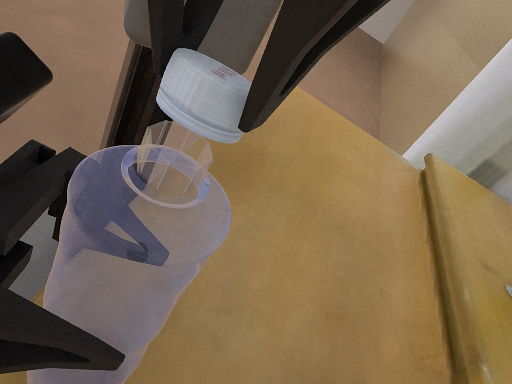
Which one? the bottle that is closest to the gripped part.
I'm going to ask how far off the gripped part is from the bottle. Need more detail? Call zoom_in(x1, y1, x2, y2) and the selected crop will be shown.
zoom_in(120, 50, 290, 220)
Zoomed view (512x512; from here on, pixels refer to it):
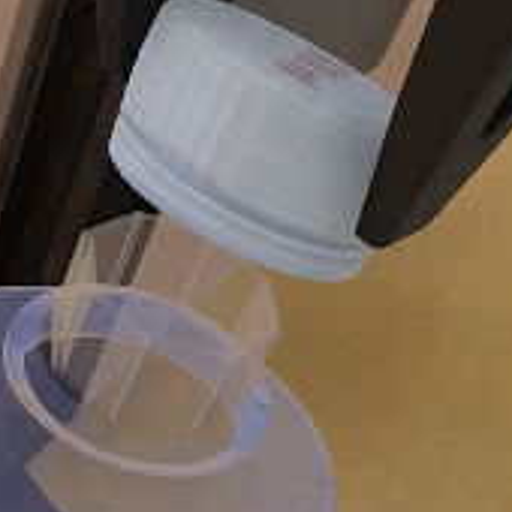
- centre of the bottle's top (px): (184,282)
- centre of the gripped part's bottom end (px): (237,207)
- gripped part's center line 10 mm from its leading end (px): (275,132)
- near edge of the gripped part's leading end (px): (220,249)
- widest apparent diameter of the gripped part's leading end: 280 px
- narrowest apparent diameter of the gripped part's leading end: 81 px
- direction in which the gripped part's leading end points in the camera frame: [-0.49, 0.79, 0.38]

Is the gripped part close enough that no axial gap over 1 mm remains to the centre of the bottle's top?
no
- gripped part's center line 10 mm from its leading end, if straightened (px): (270,138)
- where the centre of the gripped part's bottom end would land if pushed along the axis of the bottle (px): (190,307)

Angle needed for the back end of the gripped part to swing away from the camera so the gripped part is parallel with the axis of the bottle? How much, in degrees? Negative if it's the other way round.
-14

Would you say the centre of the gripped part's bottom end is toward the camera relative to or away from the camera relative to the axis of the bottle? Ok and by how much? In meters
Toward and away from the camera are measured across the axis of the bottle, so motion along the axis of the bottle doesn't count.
0.0043 m toward
